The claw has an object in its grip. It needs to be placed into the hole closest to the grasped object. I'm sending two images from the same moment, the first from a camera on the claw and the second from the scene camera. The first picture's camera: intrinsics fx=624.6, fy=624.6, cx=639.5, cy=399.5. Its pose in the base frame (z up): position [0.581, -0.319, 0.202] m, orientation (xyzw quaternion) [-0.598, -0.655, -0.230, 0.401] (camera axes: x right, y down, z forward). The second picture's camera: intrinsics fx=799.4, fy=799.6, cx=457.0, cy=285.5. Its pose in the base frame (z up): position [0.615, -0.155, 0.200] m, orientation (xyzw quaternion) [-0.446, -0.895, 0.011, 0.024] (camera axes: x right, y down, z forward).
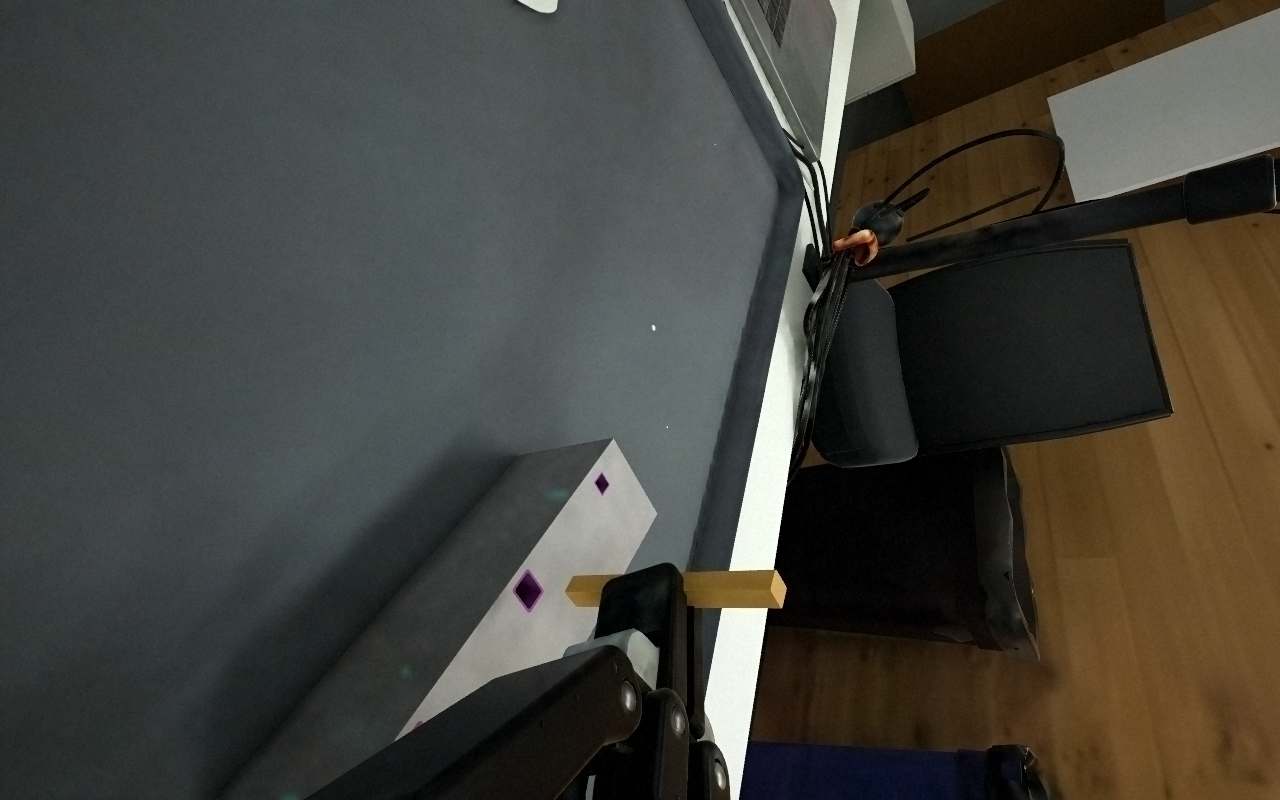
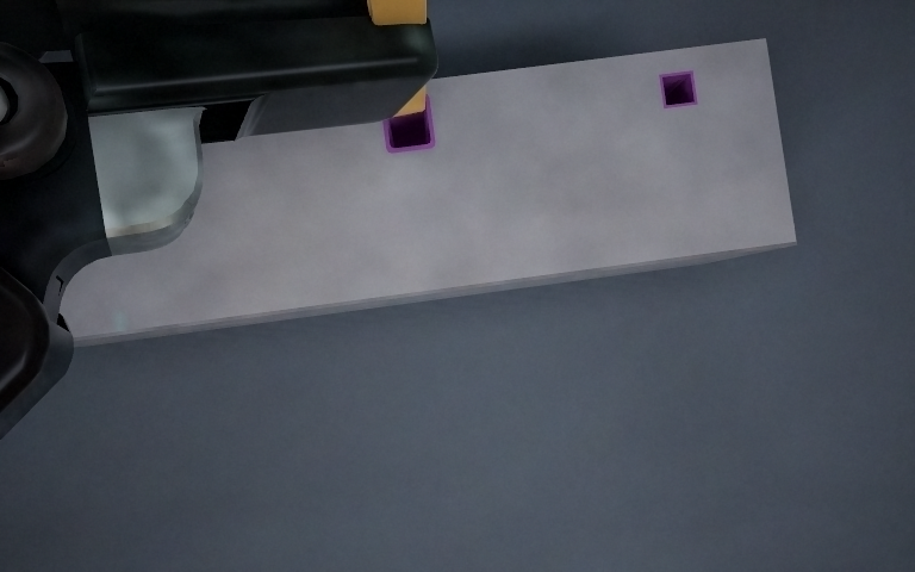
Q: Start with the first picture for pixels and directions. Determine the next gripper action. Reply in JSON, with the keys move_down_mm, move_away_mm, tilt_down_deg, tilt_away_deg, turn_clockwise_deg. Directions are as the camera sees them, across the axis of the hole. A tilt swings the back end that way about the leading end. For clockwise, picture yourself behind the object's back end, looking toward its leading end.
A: {"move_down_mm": -0.1, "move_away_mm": 0.2, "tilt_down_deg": 0, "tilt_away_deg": 0, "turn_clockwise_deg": 5}
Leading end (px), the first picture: (575,591)
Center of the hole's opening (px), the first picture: (528,590)
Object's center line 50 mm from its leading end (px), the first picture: (730,589)
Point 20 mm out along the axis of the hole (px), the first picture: (577,590)
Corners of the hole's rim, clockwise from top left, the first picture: (527,571), (541,591), (529,610), (514,590)
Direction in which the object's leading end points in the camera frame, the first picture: [-0.80, 0.18, 0.57]
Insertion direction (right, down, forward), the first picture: [-0.80, 0.18, 0.57]
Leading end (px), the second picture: (402,92)
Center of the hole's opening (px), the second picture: (407,123)
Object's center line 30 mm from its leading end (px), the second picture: (396,22)
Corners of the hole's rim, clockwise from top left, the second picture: (384,102), (425,97), (431,143), (390,148)
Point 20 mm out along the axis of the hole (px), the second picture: (404,92)
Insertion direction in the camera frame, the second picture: [-0.03, 0.04, 1.00]
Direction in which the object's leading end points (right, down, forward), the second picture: [-0.04, 0.04, 1.00]
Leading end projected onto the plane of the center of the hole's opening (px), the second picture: (406,123)
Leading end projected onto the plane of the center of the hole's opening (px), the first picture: (527,591)
